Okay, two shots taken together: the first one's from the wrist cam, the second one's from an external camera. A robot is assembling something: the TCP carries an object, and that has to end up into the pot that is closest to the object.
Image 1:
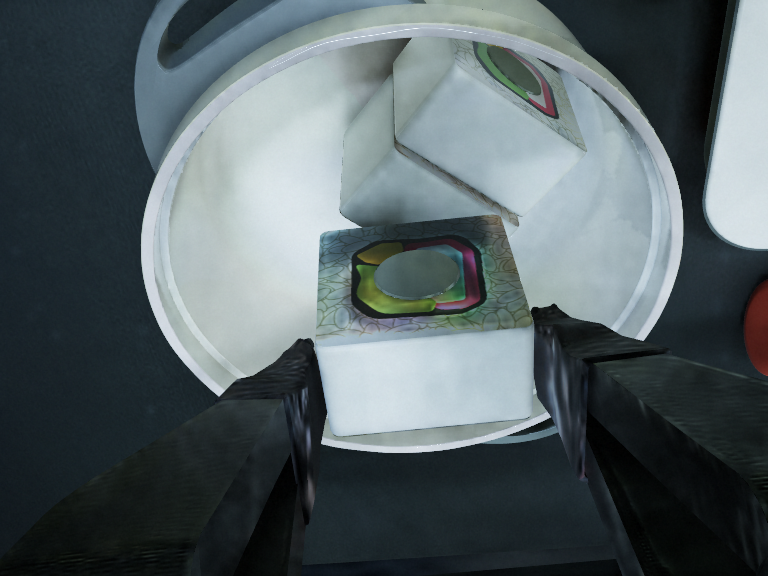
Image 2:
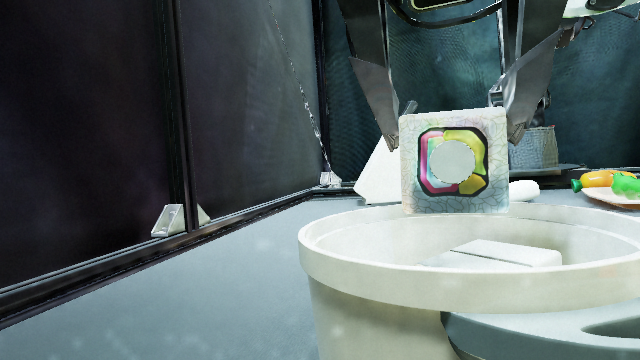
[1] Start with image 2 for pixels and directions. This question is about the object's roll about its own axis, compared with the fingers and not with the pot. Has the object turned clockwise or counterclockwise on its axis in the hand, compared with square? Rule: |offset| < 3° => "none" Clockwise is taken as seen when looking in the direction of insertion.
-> none
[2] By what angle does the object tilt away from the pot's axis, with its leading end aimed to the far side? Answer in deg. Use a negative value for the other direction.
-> -5
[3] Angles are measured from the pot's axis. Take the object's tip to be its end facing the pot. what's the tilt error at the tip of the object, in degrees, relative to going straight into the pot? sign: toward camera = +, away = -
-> +5°
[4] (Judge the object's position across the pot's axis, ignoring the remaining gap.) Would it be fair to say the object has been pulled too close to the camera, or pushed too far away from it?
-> pushed
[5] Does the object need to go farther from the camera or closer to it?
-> Closer to the camera, by 7.0 mm.
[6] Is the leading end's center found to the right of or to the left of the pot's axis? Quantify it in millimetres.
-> Left, 0.1 mm
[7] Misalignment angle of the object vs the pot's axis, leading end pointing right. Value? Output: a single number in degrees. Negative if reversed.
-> 0
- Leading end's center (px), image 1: (413, 265)
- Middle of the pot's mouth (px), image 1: (413, 282)
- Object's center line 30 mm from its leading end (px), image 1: (425, 357)
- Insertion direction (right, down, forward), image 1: [-0.04, -0.64, 0.77]
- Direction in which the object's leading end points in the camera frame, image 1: [-0.04, -0.58, 0.82]
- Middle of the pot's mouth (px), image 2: (453, 222)
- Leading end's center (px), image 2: (452, 211)
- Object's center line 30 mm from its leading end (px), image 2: (449, 135)
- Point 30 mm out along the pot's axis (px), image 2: (448, 141)
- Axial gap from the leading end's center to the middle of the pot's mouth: 2.9 mm
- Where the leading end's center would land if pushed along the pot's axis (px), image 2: (452, 218)
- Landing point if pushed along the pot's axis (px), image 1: (412, 257)
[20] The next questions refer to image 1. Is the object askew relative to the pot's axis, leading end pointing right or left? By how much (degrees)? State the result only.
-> Left, 1°
